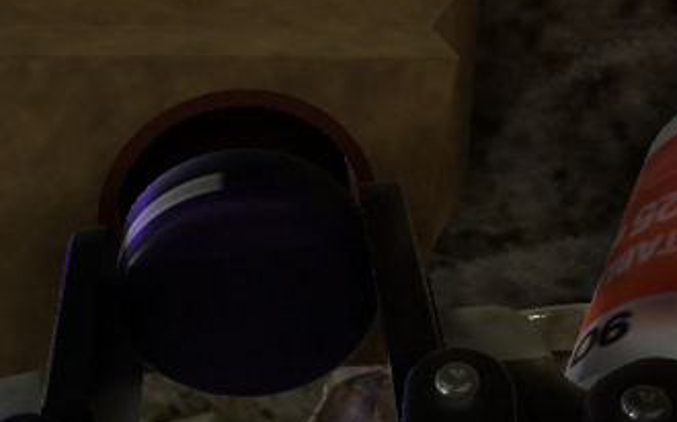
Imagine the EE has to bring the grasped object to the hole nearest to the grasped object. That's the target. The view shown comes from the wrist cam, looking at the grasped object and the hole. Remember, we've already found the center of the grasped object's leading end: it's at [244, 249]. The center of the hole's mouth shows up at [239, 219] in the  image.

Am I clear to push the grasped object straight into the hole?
Not yet. Tilt the grasped object's rear end 6 degrees right and 8 degrees toward the camera, pivoting on its leading end. Then guide it straight in.
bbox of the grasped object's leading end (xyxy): [121, 147, 367, 336]
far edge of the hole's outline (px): [260, 318]
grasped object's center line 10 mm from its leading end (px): [246, 290]
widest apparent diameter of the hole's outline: 245 px
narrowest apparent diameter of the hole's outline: 212 px
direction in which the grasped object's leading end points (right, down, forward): [-0.03, -0.56, 0.83]
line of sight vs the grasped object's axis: 40 degrees
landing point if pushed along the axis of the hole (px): [238, 221]
